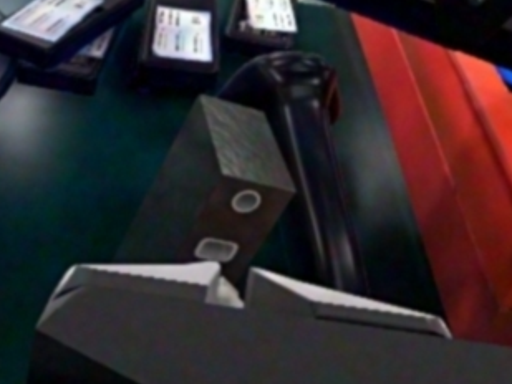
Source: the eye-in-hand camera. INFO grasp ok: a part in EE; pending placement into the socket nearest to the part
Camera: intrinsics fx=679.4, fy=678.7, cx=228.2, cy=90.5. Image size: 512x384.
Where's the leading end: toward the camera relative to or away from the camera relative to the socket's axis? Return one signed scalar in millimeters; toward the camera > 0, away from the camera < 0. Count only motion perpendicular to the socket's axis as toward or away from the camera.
6

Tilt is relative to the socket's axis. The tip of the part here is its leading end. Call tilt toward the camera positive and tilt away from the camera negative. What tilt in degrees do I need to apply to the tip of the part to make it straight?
+18°

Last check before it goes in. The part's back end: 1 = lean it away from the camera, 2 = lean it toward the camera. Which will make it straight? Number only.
1

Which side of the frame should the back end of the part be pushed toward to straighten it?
Right

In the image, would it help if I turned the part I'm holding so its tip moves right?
No

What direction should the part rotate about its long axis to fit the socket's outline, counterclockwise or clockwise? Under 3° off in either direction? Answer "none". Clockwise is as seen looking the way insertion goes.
counterclockwise

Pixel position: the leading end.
(228, 285)

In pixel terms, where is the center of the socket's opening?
(216, 250)

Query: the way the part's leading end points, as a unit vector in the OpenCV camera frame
[0.03, -0.32, 0.95]

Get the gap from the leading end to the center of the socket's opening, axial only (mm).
18 mm

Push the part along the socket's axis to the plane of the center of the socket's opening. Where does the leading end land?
(215, 234)

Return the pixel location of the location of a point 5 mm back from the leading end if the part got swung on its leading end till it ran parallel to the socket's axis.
(232, 300)
